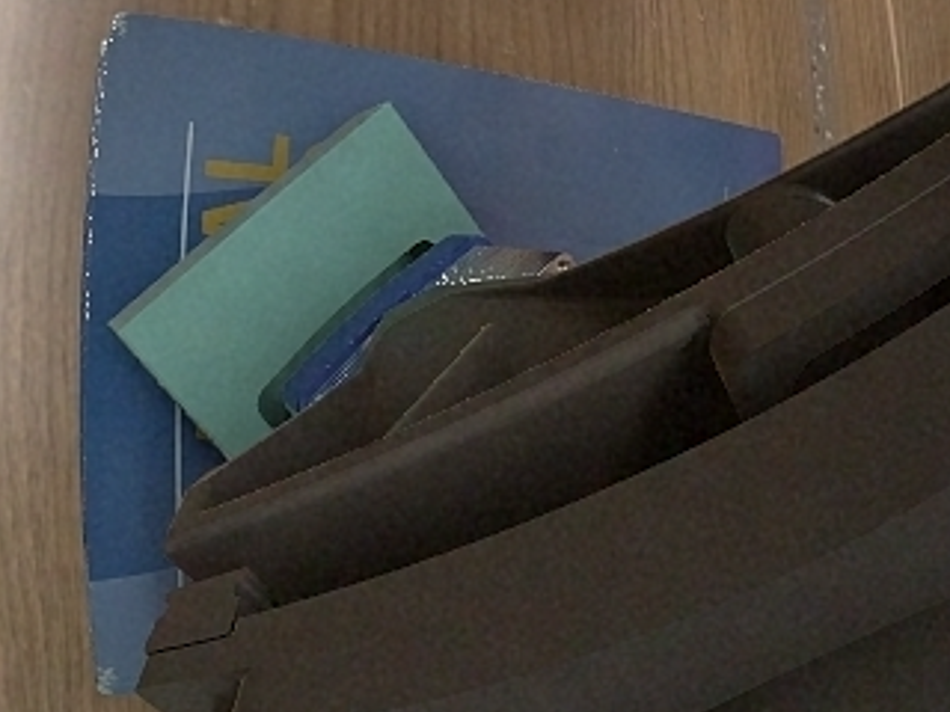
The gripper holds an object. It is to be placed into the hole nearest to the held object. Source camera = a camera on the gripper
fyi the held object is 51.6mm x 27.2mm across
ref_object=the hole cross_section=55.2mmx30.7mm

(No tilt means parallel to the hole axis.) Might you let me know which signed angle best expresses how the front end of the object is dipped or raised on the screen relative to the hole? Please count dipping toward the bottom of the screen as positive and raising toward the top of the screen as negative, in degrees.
-4.0°
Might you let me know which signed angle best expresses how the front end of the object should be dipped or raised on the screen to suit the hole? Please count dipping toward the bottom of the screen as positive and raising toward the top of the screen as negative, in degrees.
+4.0°
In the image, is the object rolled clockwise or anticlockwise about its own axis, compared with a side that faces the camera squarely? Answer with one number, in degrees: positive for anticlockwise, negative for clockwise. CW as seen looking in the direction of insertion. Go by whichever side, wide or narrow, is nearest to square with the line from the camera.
-28.9
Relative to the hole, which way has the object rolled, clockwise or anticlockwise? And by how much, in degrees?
clockwise, 0.7°
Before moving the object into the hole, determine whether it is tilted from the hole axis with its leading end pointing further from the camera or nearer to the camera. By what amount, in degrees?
further, 0.3°
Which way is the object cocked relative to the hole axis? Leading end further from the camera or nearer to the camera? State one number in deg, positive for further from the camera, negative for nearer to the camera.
0.3
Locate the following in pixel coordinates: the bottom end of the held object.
(399, 349)
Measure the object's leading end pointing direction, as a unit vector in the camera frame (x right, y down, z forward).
[-0.45, 0.02, 0.89]
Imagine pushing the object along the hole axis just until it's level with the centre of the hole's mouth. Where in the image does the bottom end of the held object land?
(379, 345)
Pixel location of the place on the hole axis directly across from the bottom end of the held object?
(399, 366)
